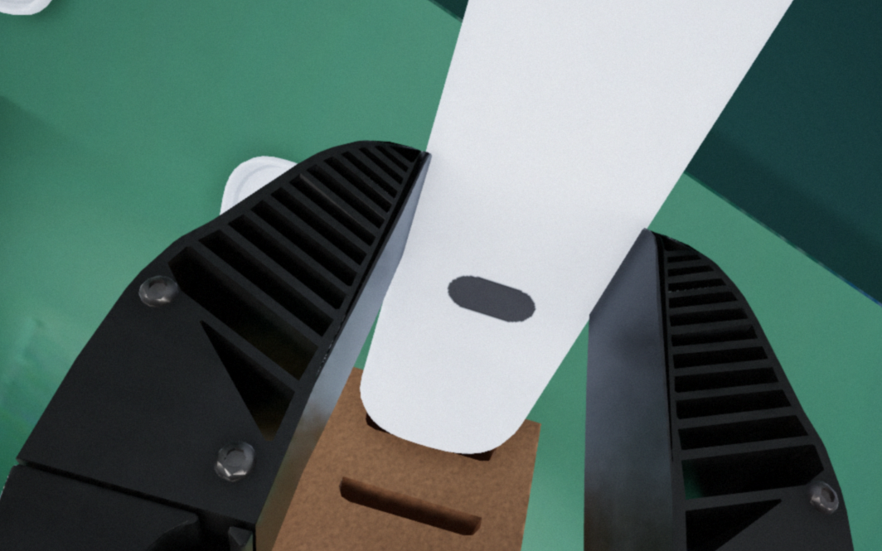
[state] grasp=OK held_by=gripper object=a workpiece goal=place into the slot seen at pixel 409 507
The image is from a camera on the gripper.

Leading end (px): [424, 440]
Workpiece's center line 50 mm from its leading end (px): [480, 317]
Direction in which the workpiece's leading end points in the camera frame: [-0.29, 0.68, 0.67]
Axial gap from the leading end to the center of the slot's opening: 22.2 mm
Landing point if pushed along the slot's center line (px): [412, 473]
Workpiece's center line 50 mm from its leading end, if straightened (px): [463, 332]
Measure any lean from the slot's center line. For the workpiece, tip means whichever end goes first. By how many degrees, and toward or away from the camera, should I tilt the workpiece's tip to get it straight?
6 degrees, away from the camera.
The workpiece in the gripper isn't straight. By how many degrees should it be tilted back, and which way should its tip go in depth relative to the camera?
6°, tip away from the camera
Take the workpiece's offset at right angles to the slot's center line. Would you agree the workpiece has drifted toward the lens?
No
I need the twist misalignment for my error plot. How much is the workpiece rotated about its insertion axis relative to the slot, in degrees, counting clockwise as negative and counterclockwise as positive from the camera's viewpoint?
2°
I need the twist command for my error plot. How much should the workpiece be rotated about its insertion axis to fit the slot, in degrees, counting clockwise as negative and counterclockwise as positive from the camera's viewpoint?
-2°
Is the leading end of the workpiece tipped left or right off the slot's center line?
Left
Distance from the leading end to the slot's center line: 9.2 mm
